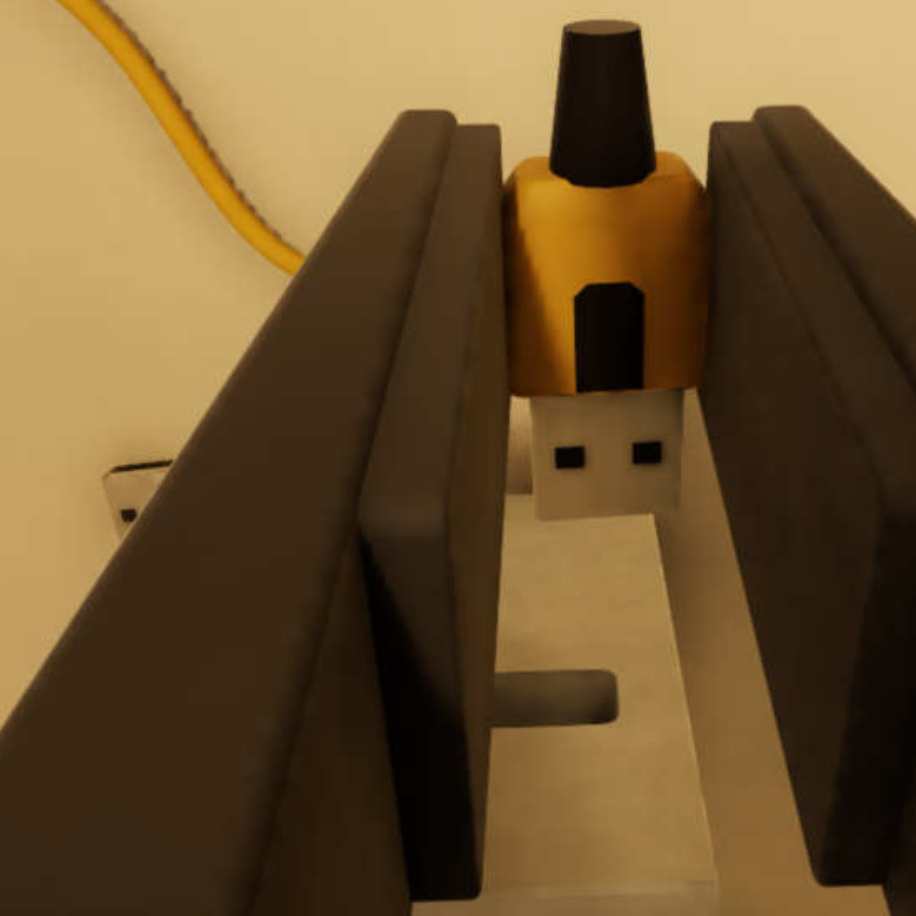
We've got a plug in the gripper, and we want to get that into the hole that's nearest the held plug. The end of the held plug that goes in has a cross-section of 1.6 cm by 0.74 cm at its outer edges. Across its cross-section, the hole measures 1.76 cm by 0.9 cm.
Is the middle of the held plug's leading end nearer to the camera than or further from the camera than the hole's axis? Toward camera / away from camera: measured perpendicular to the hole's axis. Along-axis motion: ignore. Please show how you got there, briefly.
Leading end at x=606, y=500, hole at x=539, y=697
Gap along the axis ≈ 34.3 mm
Pushed straight in, it lands at x=610, y=830
Its miss has a component of 134.2 px nearer to the camera
Scale that way ≈ 7.36 px/mm
Offset = 134.2 / 7.36 = 18.2 mm
So: nearer
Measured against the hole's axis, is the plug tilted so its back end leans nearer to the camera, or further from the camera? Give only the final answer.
nearer
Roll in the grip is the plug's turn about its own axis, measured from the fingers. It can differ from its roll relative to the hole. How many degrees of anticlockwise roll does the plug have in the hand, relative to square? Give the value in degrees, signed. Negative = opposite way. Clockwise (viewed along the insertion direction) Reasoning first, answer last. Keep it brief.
Across its leading end, its midline runs from x=534, y=505 to x=677, y=496
Square in the fingers, that would run from x=534, y=503 to x=677, y=498
So it's rolled about 3° anticlockwise
So: +3
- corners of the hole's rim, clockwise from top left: x=463, y=673, x=616, y=668, x=621, y=724, x=455, y=729
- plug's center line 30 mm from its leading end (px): x=602, y=156
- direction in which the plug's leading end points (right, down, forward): [0.02, 0.91, 0.42]
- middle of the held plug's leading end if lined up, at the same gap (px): x=529, y=413
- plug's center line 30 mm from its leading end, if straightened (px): x=601, y=142
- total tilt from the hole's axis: 9°
